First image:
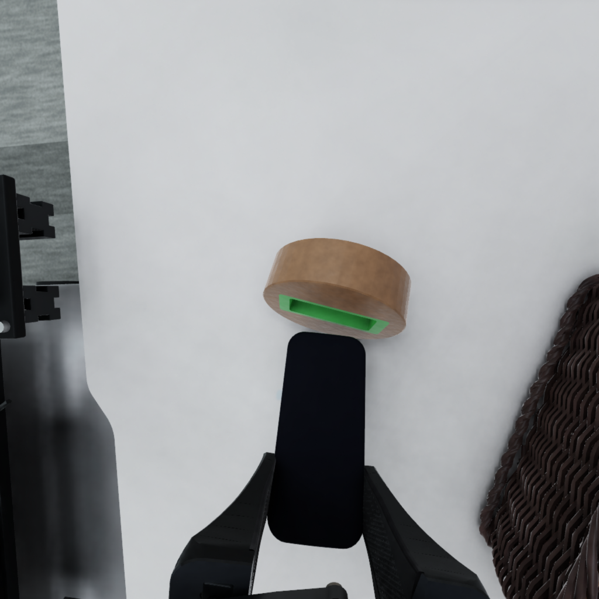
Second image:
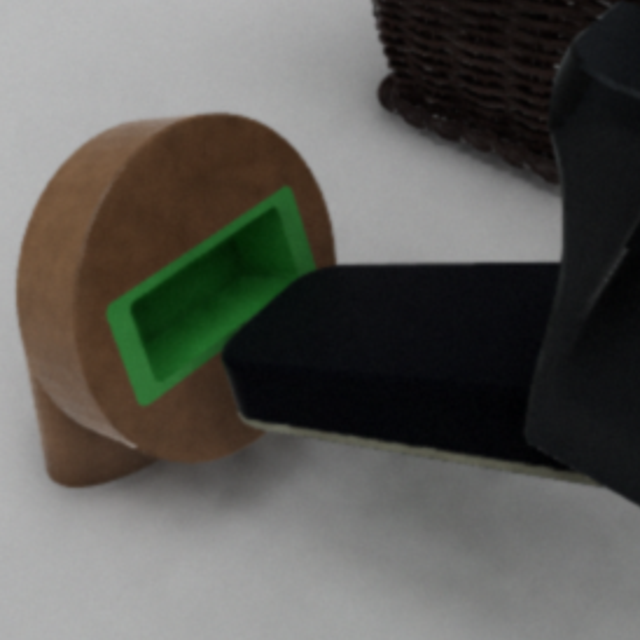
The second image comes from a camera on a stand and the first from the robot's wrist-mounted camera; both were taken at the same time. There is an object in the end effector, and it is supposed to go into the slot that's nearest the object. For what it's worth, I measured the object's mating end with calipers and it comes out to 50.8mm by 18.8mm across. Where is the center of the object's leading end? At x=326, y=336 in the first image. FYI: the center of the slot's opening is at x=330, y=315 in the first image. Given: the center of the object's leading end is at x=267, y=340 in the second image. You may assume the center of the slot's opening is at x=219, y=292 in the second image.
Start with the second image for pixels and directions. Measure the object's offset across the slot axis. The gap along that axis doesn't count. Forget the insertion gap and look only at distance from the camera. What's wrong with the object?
Too far from the camera.
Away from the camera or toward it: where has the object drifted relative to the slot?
Away from it
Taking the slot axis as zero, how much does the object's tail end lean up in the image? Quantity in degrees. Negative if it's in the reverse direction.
6
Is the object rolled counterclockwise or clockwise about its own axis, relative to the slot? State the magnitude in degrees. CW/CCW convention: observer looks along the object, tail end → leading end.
1 degree clockwise
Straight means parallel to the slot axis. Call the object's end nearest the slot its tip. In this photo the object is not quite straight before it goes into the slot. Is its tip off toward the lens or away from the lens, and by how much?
Toward the lens, 6°
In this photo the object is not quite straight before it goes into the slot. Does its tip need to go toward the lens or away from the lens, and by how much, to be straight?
Away from the lens, 6°
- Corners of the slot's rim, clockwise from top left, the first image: x=289, y=298, x=378, y=321, x=368, y=331, x=289, y=310
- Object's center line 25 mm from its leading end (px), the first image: x=323, y=374
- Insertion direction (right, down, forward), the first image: [0.26, -0.90, 0.35]
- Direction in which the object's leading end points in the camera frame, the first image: [0.10, -0.92, 0.38]
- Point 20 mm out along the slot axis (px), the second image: x=278, y=301
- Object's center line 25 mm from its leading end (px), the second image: x=358, y=346
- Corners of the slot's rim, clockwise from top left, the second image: x=127, y=305, x=277, y=203, x=299, y=280, x=157, y=385
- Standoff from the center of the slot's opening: 10.7 mm
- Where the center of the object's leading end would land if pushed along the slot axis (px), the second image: x=236, y=333
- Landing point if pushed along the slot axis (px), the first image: x=329, y=321
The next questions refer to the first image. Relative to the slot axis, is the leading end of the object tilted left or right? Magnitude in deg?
9 degrees left
